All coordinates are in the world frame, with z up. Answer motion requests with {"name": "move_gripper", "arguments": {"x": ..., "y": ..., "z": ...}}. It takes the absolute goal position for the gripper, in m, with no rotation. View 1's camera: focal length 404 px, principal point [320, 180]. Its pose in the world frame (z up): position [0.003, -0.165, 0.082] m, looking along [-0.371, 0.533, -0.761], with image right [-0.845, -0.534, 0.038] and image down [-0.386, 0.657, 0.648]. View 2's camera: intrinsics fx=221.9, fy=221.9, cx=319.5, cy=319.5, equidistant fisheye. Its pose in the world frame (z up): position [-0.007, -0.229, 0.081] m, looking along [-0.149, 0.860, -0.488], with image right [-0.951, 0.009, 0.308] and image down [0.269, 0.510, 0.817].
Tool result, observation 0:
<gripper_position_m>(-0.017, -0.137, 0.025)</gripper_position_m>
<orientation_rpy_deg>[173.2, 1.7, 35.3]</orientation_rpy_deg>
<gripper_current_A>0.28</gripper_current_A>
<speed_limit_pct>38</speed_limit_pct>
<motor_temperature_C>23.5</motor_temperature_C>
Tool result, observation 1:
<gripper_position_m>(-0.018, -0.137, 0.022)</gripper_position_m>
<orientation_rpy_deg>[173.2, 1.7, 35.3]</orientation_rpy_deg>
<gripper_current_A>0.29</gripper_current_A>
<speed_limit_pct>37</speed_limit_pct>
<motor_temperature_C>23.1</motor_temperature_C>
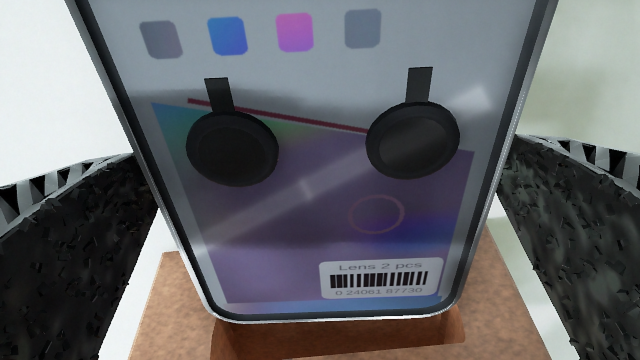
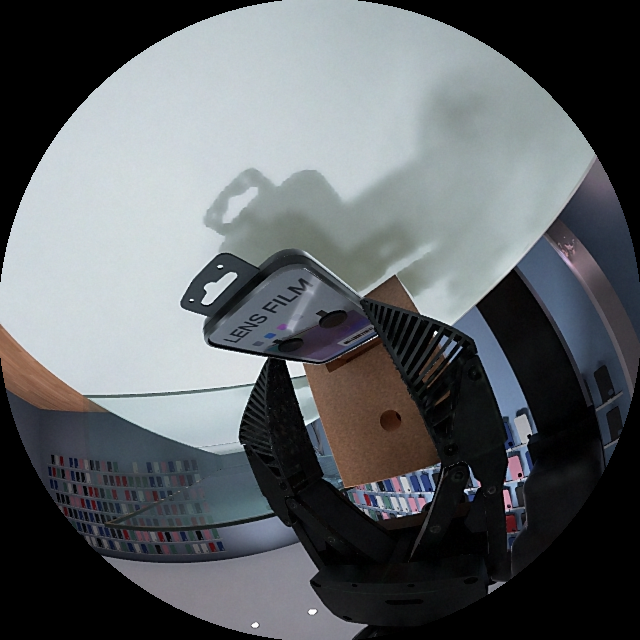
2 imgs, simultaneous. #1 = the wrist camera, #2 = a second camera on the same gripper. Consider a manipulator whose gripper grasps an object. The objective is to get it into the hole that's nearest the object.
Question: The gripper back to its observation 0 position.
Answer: {"name": "move_gripper", "arguments": {"x": -0.017, "y": -0.137, "z": 0.025}}
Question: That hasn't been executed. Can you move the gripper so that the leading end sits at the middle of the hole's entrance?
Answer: {"name": "move_gripper", "arguments": {"x": -0.023, "y": -0.130, "z": 0.022}}
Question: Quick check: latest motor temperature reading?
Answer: 23.1 C
